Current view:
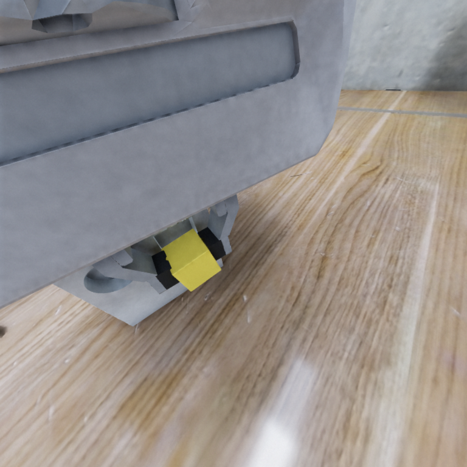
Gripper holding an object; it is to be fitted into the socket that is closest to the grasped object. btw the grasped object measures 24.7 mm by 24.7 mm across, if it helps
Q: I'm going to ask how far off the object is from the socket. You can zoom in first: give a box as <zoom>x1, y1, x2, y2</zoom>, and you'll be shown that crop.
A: <zoom>130, 190, 240, 300</zoom>
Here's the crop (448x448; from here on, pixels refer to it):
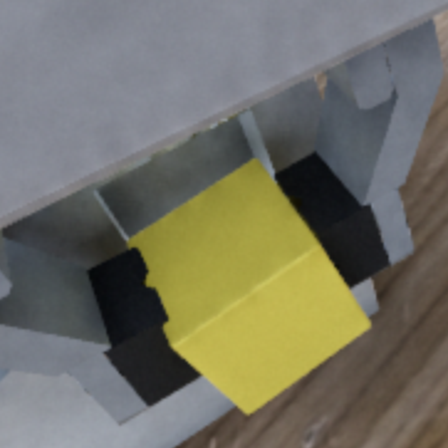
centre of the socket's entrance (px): (202,203)
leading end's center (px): (226,239)
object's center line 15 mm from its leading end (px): (258,295)
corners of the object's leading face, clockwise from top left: (123,240), (255,155), (311,239), (199,316)
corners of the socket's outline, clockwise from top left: (91,190), (250,108), (290,213), (159,290)
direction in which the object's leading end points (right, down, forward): [-0.53, -0.54, 0.66]
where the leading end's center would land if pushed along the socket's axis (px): (205,210)
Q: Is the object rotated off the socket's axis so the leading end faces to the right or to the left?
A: right
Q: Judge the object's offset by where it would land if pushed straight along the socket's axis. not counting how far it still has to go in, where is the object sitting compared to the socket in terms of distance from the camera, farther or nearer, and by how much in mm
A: farther, 2 mm
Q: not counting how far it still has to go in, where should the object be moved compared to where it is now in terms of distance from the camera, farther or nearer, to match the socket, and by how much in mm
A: nearer, 2 mm
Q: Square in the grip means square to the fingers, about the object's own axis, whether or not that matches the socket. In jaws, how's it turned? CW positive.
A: -7°
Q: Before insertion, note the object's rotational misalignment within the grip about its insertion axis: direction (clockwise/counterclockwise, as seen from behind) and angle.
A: Counterclockwise, 7°
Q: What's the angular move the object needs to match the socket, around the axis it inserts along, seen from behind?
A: 8 degrees clockwise
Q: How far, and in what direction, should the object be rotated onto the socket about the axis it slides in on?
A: 8 degrees clockwise
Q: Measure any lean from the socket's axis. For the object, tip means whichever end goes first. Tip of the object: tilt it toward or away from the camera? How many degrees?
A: Toward, 4°
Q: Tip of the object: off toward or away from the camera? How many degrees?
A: Away, 4°
